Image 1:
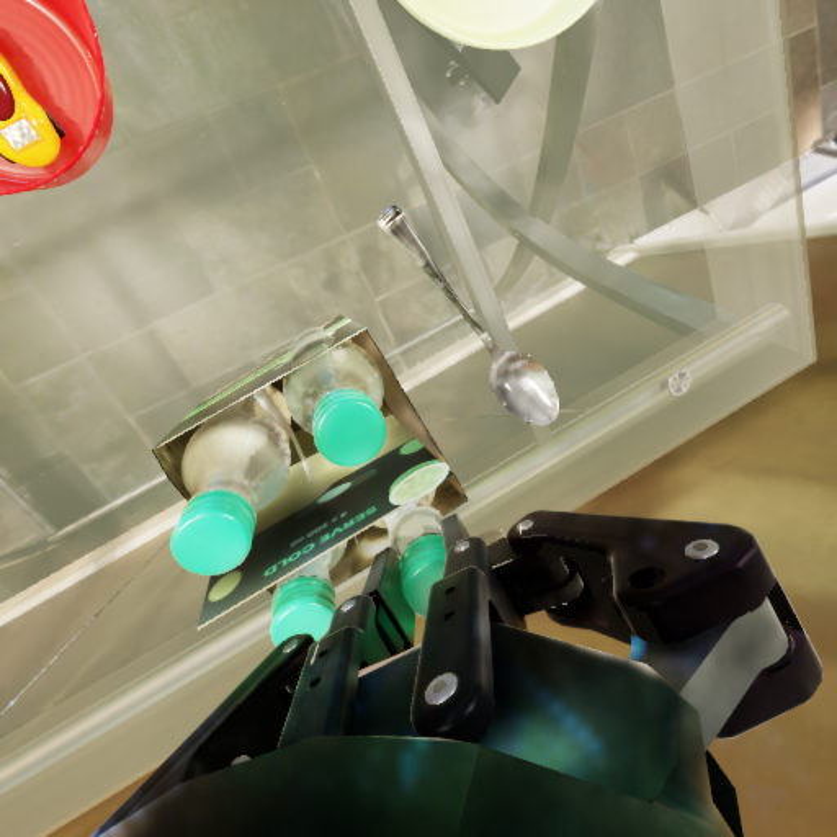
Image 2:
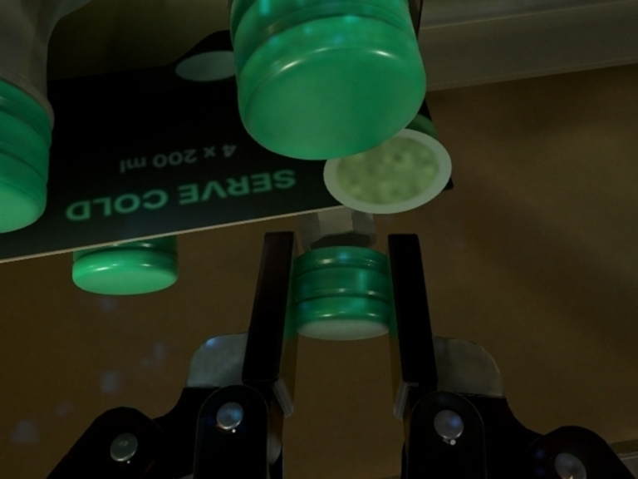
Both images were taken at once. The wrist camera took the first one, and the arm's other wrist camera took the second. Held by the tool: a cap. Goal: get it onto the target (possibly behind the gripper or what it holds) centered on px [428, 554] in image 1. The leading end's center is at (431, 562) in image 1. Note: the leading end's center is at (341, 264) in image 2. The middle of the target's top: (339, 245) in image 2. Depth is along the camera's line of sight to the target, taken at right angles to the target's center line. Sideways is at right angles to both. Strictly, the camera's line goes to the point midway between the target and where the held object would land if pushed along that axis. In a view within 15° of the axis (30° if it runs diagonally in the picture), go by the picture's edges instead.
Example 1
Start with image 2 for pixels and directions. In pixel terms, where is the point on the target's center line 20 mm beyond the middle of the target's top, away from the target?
(352, 321)
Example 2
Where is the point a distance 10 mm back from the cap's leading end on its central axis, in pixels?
(341, 301)
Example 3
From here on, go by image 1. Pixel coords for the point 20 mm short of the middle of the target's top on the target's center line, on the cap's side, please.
(444, 586)
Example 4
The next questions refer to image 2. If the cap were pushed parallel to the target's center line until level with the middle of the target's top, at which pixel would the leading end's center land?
(338, 245)
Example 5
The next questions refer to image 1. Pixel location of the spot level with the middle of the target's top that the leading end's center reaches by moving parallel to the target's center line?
(428, 555)
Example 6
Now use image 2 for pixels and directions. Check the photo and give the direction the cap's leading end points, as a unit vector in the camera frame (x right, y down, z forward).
[0.02, -0.91, 0.41]
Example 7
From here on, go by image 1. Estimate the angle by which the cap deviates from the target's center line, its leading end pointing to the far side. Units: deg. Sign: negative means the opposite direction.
4
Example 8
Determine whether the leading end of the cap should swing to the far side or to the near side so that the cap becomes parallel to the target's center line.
near side
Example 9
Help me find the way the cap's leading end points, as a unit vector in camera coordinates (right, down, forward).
[-0.09, -0.28, 0.96]
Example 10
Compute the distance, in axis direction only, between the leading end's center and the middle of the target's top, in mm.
5.1
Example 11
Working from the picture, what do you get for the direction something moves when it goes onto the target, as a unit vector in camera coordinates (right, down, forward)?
[-0.26, -0.28, 0.92]
